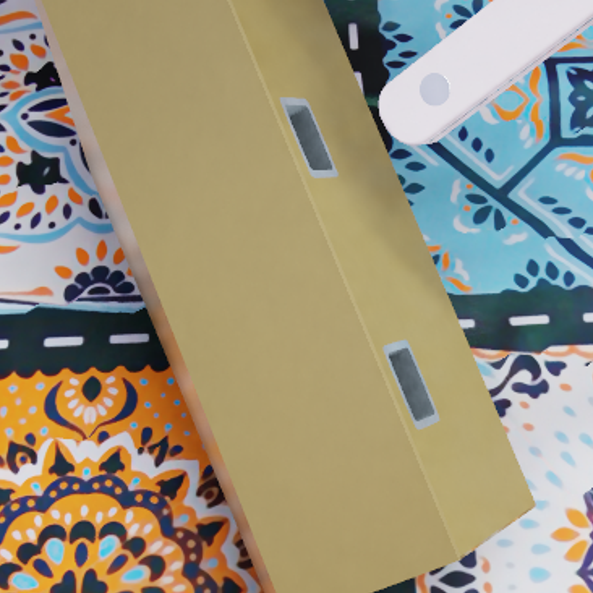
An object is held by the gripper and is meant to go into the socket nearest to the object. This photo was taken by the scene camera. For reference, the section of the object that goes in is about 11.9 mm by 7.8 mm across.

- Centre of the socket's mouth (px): x=309, y=137
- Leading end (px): x=393, y=127
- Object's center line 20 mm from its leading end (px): x=483, y=58
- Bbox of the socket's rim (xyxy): [283, 104, 334, 170]
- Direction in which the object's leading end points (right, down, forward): [-0.75, 0.54, 0.37]
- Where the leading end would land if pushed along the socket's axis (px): x=328, y=161
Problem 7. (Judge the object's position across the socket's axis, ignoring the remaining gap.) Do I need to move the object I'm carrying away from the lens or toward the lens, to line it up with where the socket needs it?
I need to move it toward the lens.
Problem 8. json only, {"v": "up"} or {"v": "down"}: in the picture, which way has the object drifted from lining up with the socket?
{"v": "down"}
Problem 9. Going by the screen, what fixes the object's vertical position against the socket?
Bring it higher
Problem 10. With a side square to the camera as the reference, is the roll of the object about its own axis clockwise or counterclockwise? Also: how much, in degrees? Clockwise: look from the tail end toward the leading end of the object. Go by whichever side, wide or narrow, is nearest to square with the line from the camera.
12.4° clockwise
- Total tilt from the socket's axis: 9.5°
